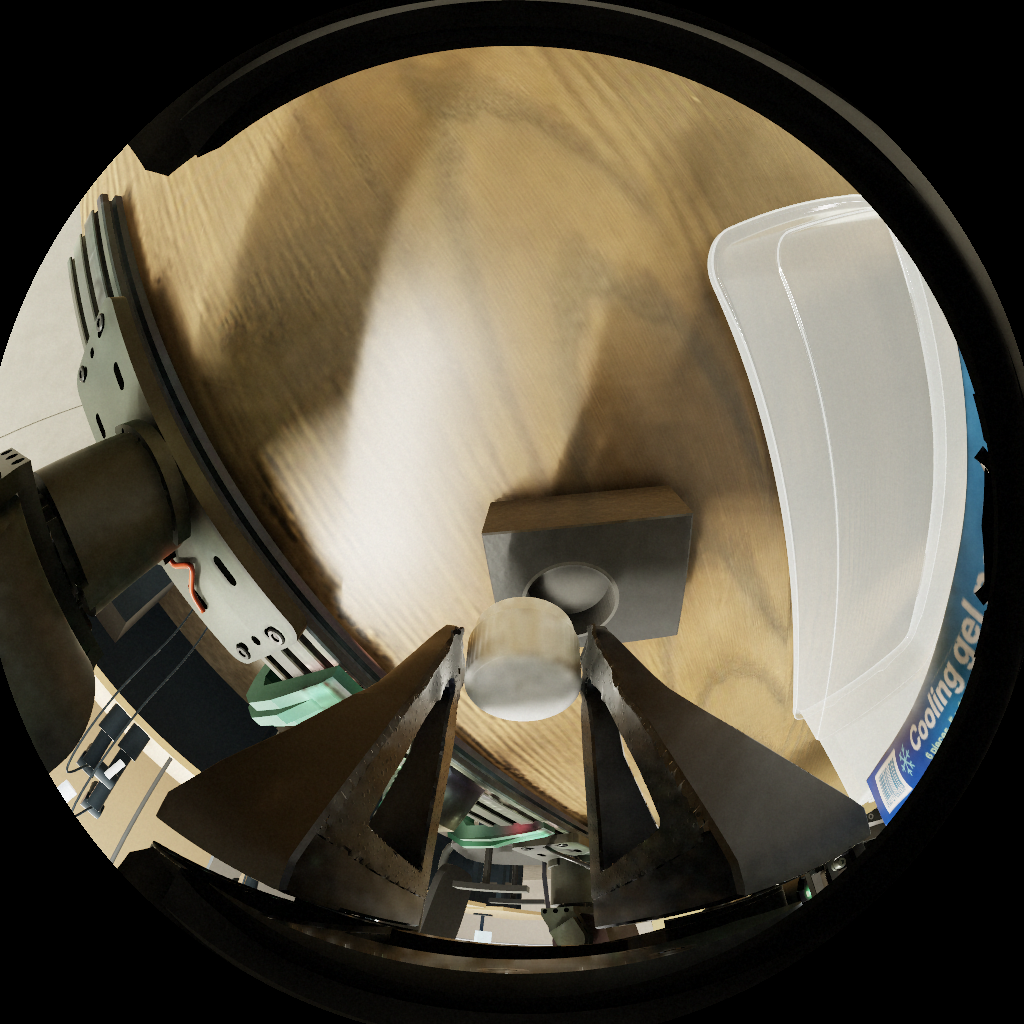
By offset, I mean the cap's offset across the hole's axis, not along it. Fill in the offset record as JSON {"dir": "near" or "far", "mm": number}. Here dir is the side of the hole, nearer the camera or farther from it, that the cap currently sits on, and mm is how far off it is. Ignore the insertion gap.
{"dir": "near", "mm": 6}
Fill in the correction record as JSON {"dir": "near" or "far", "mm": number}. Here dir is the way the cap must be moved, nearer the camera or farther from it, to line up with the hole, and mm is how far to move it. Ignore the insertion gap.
{"dir": "far", "mm": 6}
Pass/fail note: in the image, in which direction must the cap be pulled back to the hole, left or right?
Right
